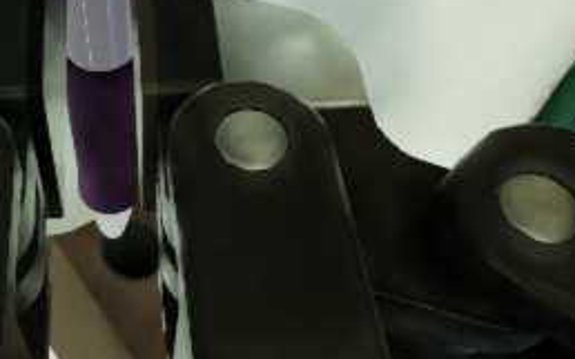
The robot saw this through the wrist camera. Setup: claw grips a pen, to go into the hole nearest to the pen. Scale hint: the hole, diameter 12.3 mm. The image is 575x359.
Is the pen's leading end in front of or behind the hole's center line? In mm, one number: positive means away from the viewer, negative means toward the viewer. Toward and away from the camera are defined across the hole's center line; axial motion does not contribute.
1.7
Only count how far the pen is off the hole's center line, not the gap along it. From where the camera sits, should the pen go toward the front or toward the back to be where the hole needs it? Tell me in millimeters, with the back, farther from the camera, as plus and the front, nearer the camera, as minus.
-1.7 mm
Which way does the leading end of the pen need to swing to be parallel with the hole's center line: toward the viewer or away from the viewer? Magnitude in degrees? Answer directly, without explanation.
Toward, 4°
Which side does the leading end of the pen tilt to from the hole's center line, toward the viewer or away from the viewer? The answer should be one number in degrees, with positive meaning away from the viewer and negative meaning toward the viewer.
4
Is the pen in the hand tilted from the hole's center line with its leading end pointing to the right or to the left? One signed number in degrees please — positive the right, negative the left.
9
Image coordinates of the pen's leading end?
(112, 229)
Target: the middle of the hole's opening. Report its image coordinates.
(133, 250)
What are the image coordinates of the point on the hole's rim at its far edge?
(140, 225)
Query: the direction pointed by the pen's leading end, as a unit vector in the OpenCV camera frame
[0.04, 0.62, 0.79]
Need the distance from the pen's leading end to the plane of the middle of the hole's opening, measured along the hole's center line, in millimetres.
2.8 mm
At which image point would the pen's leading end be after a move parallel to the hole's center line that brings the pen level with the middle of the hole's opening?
(111, 236)
